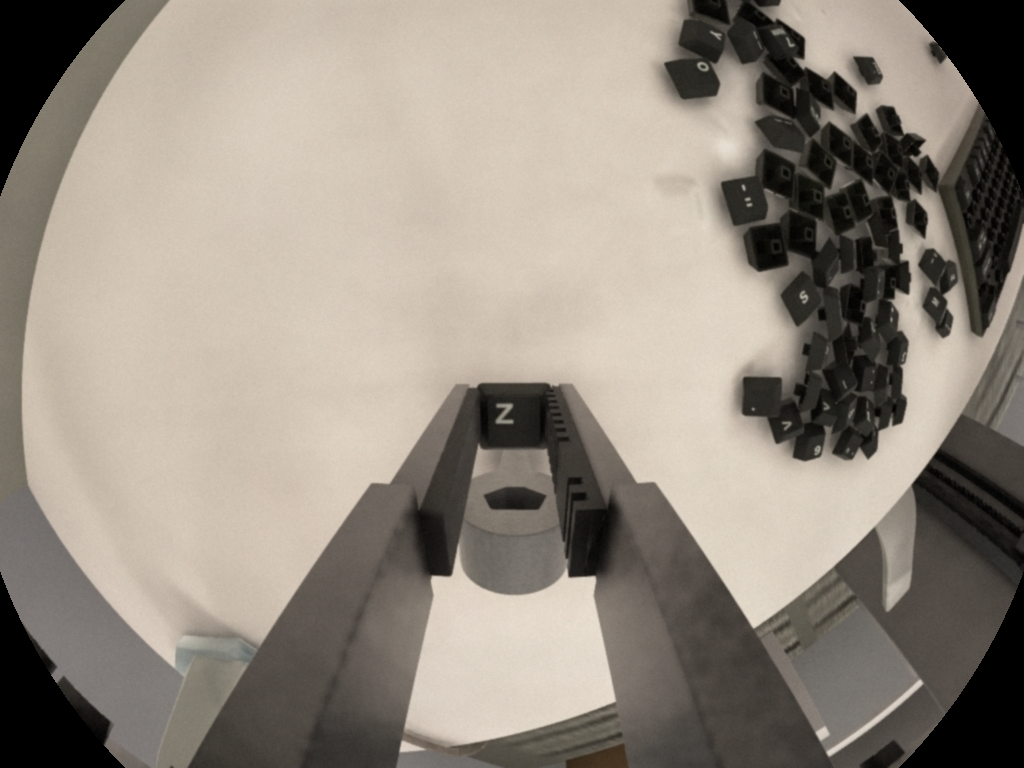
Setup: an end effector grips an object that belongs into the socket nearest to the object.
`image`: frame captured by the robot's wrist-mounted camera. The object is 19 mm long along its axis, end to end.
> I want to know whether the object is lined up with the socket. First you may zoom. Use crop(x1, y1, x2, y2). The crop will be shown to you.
crop(380, 310, 640, 570)
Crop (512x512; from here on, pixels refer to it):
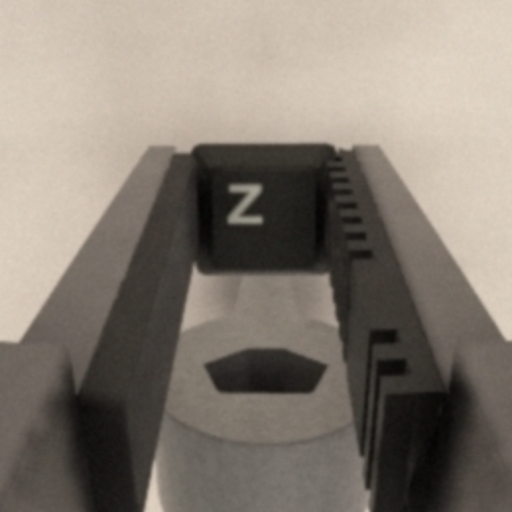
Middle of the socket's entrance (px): x=265, y=369

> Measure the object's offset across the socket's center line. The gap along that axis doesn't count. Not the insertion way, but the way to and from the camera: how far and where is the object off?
7 mm too close to the camera
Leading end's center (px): x=264, y=280
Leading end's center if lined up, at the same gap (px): x=266, y=258
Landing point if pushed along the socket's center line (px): x=263, y=395
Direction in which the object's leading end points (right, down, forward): [0.01, 0.96, 0.29]
